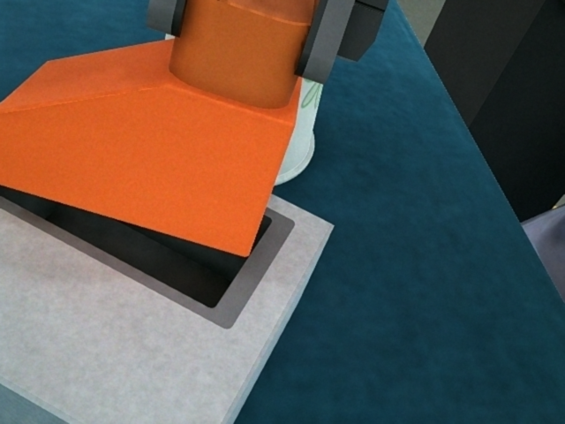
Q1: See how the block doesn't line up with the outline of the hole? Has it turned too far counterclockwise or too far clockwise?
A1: counterclockwise
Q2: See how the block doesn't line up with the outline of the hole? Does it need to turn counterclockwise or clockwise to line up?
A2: clockwise
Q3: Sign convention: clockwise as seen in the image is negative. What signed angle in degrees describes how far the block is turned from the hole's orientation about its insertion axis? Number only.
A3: 16
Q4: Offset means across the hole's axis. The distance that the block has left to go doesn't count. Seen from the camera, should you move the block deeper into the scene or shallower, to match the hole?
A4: Shallower
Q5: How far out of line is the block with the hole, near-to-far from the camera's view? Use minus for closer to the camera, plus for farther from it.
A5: +1.5 mm
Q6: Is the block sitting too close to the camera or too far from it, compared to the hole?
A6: Too far
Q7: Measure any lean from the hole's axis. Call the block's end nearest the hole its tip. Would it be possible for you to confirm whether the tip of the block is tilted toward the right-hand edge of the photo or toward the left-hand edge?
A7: It is tilted toward the left-hand edge.
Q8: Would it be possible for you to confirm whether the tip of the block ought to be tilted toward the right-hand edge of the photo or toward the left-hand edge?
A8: It ought to be tilted toward the right-hand edge.
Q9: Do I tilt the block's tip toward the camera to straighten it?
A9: No.
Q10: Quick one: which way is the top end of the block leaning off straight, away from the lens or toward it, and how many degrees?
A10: Away from the lens, 10°
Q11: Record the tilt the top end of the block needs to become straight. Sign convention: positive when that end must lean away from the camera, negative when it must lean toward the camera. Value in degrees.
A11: -10°
